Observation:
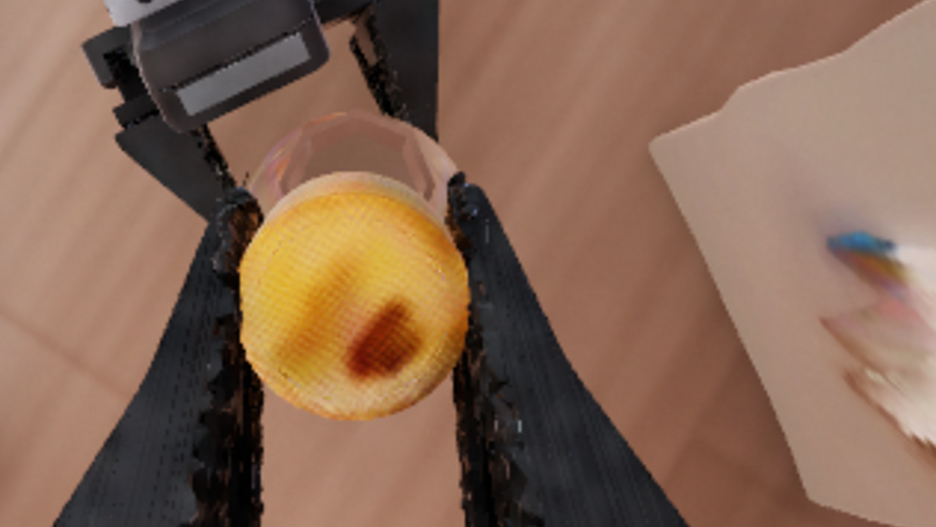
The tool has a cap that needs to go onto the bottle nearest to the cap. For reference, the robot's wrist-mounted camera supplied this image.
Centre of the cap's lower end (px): (353, 273)
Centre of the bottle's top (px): (356, 184)
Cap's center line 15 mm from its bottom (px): (351, 303)
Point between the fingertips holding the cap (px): (349, 203)
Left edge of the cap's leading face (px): (250, 273)
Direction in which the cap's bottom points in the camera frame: [0.06, -0.22, 0.97]
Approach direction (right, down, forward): [0.05, 0.08, 1.00]
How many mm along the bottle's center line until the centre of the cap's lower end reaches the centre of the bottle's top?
Can't tell exactly from nearly end-on: about 2 to 16 mm. A side view would help.
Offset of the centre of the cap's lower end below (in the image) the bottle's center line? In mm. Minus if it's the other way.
+15
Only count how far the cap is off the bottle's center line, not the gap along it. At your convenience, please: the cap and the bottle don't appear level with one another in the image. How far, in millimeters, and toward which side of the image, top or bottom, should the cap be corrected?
Toward the top, 15 mm
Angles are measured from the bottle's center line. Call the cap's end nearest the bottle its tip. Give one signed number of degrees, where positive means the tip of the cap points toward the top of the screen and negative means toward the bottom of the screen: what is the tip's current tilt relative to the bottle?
18
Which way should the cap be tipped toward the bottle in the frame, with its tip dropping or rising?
dropping
